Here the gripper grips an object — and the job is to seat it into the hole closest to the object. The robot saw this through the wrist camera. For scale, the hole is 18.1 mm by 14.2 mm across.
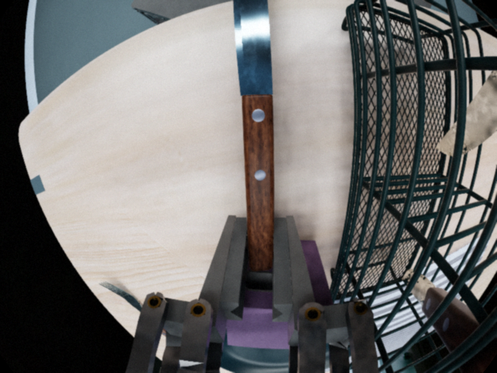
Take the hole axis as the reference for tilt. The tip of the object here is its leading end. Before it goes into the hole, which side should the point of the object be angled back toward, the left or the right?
It should be angled back toward the left.
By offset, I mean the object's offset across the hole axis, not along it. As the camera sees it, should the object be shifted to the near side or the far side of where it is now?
the near side
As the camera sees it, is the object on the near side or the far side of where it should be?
the far side
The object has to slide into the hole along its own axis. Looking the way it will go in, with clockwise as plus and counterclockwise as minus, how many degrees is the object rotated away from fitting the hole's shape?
-8°
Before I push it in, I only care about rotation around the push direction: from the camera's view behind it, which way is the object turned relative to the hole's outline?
Counterclockwise
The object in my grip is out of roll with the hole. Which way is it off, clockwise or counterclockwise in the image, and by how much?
Counterclockwise, by 8°.
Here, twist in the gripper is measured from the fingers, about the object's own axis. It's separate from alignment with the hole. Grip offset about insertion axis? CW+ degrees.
-7°
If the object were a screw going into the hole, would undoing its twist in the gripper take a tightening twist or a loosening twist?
It would take a tightening twist of 7 degrees.
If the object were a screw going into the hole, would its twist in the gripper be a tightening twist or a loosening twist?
It would be a loosening twist of 7 degrees.
